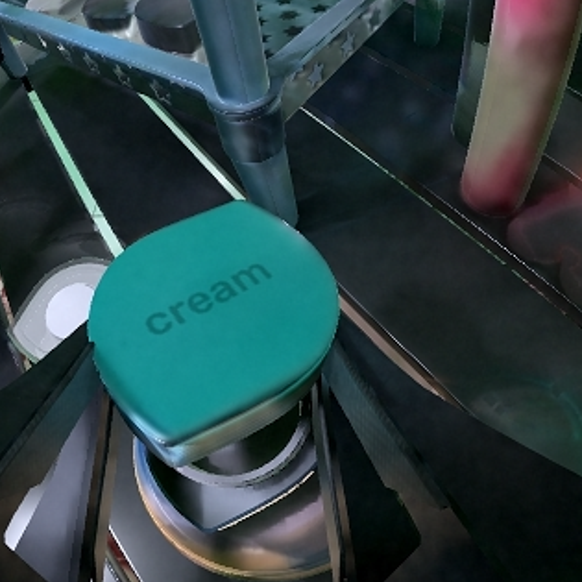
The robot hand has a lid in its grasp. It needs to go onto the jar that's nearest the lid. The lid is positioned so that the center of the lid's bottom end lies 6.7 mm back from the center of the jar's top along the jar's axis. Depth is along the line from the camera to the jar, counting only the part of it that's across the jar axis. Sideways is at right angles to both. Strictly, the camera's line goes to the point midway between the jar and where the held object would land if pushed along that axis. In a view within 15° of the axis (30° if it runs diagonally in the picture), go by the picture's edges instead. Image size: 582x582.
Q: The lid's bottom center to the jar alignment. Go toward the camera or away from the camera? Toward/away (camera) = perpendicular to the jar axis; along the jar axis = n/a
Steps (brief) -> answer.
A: Bottom at (214, 337), jar at (225, 404)
Gap along the axis ≈ 6.7 mm
Pushed straight on, it lands at (221, 348)
Its miss has a component of 49.3 px away from the camera
Scale that way ≈ 4.14 px/mm
Offset = 49.3 / 4.14 = 11.9 mm
So: Toward

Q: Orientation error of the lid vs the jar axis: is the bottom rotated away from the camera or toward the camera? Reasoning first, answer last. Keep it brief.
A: Bottom at (214, 337)
10 mm back along its center line: (213, 311)
If it were straight, that would be at (203, 319)
The difference has a component of 1.9 px away from the camera
At about 4.41 px/mm, that's 1.9 / 4.41 = 0.4 mm
Its top leans asin(0.4 / 10) = 2° that way, so its bottom points toward the camera
So: Toward

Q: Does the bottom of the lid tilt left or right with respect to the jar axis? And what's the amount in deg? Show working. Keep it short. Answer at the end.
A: Bottom at (214, 337)
10 mm back along its center line: (213, 311)
If it were straight, that would be at (203, 319)
The difference has a component of 12.1 px right
At about 4.98 px/mm, that's 12.1 / 4.98 = 2.4 mm
Its top leans asin(2.4 / 10) = 14° that way, so its bottom points left
So: Left, 14 degrees

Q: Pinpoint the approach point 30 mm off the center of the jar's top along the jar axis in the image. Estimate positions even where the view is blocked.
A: (188, 361)
